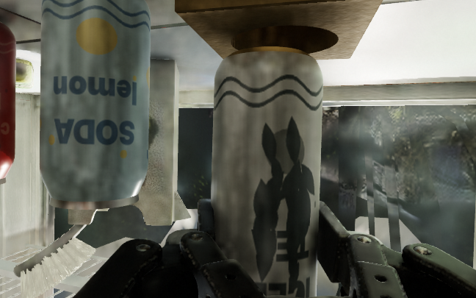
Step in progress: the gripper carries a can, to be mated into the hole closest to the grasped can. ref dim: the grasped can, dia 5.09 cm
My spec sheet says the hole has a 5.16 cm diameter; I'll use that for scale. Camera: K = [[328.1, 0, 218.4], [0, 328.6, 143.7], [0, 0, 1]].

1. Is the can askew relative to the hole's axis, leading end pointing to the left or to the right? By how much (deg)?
0°
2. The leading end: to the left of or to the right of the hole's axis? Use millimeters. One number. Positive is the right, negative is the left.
-7
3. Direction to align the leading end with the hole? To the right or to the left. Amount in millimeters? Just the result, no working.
7 mm right
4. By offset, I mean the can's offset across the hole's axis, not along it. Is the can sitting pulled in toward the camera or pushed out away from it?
Pulled in toward the camera, 7 mm.
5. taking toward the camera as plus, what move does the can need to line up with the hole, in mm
-7 mm
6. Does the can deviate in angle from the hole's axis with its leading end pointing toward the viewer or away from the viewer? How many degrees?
1° away
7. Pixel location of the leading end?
(268, 57)
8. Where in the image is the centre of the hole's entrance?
(283, 43)
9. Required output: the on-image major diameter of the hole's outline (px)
107
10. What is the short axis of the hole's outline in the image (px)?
31
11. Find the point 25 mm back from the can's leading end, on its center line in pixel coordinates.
(266, 110)
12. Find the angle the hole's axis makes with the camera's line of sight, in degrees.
74
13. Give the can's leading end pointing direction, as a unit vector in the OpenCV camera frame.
[0.03, -1.00, -0.01]
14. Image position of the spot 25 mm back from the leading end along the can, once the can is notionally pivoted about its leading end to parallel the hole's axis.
(266, 110)
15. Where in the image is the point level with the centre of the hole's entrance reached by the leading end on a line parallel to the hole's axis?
(268, 39)
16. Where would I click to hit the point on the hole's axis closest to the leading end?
(282, 60)
